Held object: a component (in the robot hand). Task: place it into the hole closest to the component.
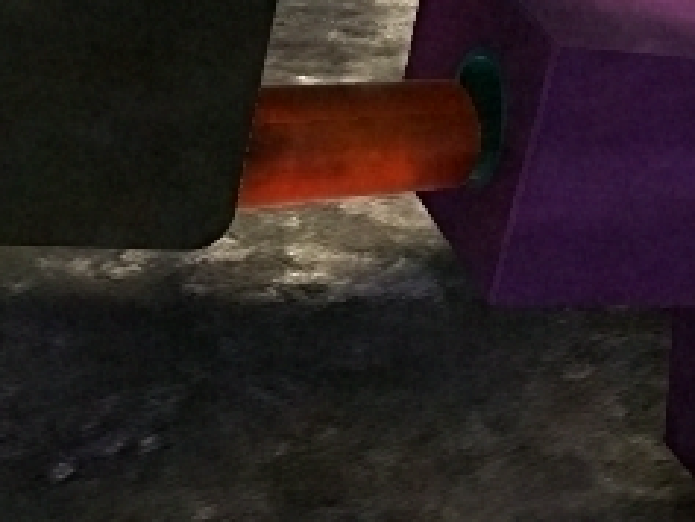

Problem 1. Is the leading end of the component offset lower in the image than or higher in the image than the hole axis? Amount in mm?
Lower, 1.6 mm
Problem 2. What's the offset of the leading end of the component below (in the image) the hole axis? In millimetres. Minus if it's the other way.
1.6
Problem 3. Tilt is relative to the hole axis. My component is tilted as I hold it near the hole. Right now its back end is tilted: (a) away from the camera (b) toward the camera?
b
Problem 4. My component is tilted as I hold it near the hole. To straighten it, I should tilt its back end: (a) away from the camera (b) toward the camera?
a
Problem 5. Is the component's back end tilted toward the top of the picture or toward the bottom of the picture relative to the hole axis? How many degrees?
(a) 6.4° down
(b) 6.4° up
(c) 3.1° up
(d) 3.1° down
a
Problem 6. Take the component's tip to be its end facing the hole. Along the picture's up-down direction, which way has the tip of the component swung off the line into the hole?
Upward
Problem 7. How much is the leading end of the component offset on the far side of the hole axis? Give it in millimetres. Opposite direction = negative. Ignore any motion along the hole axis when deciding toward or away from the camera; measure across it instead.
0.9
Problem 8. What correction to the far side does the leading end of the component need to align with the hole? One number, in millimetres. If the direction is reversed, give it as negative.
-0.9
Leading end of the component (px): [452, 132]
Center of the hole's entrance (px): [476, 117]
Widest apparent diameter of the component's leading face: 108 px
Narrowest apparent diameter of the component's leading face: 56 px
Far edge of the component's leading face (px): [425, 131]
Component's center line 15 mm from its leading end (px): [307, 143]
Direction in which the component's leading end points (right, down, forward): [0.80, -0.13, 0.59]
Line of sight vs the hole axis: 66.3°
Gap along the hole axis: 2.0 mm
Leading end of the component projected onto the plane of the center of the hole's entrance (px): [472, 133]
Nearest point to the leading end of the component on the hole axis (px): [457, 116]
